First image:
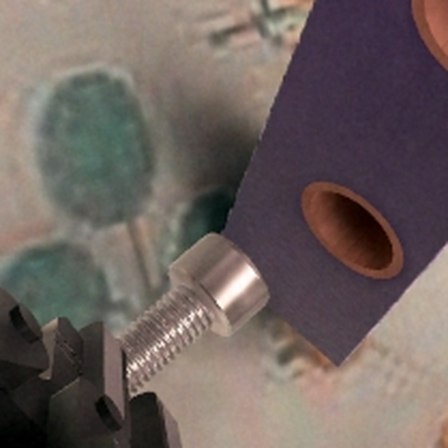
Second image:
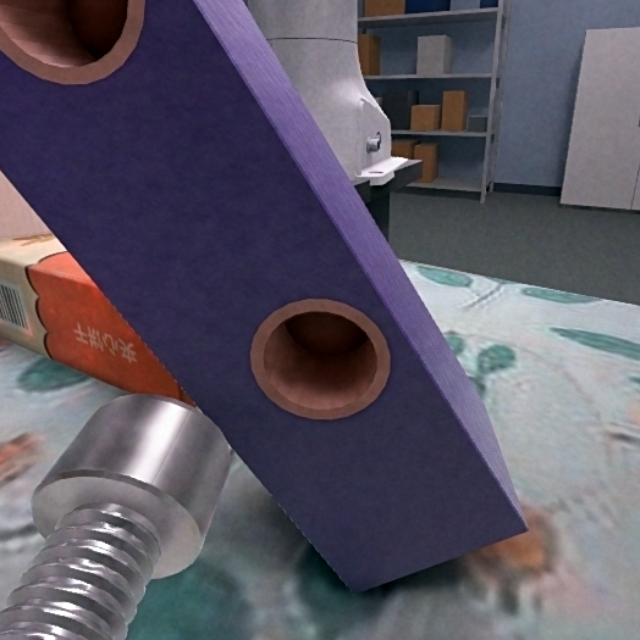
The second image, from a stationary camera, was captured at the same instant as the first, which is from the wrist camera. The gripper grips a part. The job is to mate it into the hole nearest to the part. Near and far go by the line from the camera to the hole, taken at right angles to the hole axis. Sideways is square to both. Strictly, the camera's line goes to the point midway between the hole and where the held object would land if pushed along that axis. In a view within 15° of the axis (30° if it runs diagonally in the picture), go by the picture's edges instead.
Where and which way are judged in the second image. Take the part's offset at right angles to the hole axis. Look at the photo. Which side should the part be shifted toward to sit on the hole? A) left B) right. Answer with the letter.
B
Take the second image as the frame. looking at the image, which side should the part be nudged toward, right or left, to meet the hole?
right
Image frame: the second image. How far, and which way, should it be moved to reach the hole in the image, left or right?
16.7 mm right
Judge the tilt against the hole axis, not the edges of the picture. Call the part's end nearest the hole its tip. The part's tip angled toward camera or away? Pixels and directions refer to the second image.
toward
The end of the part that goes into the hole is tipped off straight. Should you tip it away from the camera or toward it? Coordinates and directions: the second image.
away
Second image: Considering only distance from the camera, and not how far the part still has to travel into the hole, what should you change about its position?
Move it farther from the camera
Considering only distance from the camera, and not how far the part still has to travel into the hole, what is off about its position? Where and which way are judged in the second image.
It is too close to the camera
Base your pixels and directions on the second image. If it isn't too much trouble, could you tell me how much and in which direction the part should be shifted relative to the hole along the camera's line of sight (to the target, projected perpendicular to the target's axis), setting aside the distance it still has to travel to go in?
1.6 mm away from the camera
